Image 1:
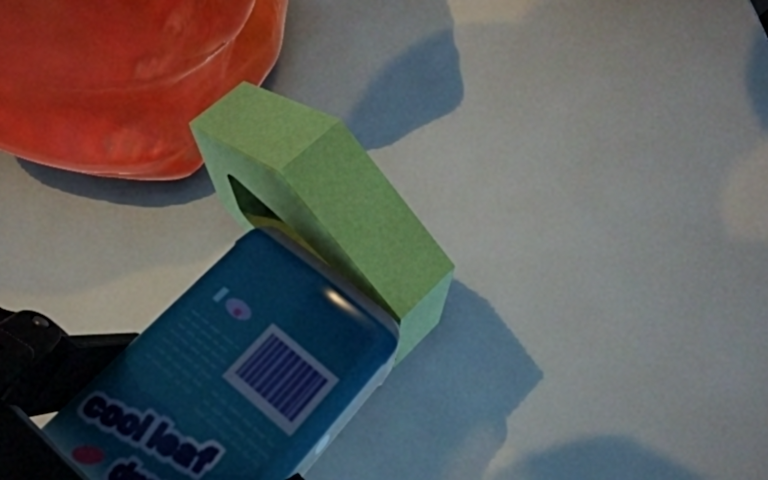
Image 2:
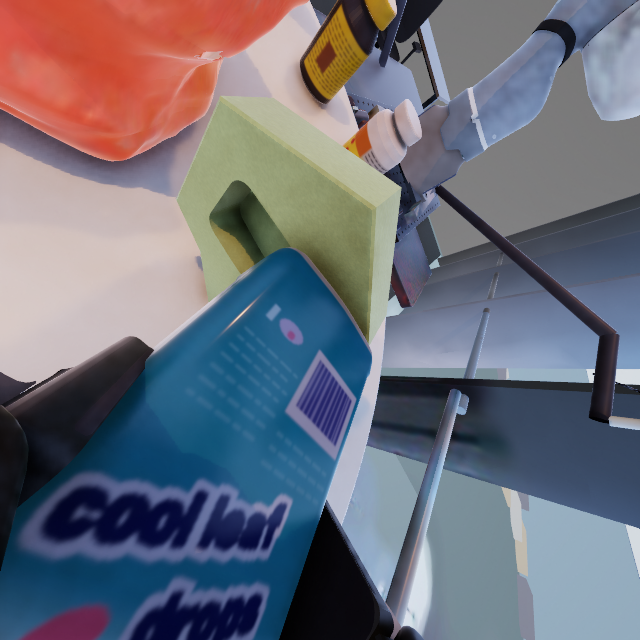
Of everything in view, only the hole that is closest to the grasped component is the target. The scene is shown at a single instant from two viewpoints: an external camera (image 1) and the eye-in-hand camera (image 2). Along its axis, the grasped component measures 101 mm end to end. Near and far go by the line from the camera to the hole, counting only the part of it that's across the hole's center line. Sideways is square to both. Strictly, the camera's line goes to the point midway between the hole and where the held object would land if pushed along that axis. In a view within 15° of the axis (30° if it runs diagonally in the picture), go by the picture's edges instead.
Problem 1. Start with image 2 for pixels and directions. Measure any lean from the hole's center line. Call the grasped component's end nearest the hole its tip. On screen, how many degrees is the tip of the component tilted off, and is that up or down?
6°, up
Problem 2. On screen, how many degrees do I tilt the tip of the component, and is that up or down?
6°, down
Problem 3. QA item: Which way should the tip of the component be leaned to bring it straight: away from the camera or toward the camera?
The tip should be leaned 3° toward the camera.
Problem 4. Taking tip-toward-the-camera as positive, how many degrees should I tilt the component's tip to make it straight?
3 degrees
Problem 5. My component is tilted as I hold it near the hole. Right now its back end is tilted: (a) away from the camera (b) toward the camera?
b
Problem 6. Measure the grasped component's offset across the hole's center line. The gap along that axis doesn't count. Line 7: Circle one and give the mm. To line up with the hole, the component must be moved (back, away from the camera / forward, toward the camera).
Back, away from the camera, 11.3 mm
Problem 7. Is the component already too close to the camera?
Yes
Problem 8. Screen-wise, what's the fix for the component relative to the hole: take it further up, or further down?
Take it further up on the screen.
